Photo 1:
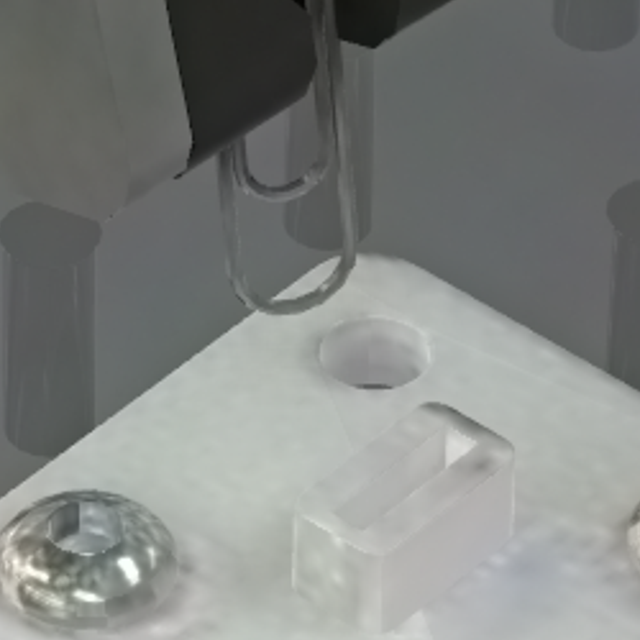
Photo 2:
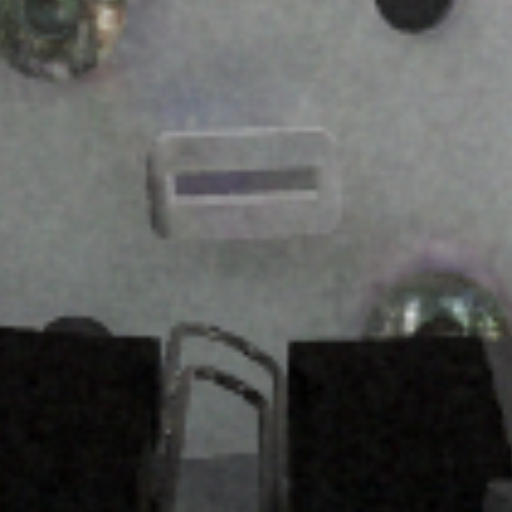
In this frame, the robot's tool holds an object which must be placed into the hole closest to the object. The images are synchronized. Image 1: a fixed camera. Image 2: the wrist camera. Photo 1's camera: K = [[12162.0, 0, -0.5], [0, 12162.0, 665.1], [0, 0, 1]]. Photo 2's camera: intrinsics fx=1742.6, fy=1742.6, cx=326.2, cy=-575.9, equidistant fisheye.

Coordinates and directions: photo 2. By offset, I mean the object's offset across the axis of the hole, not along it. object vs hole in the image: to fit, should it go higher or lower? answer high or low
high
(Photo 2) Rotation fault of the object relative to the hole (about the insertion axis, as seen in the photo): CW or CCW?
CW
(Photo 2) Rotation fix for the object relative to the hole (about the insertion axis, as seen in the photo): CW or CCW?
CCW
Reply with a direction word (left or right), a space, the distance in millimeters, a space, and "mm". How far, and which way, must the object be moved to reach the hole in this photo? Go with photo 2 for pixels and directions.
right 1 mm
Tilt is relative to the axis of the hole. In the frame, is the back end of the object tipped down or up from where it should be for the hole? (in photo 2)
down
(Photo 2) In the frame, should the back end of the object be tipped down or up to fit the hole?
up
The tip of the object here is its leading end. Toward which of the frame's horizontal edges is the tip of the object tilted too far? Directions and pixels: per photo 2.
Toward the top edge
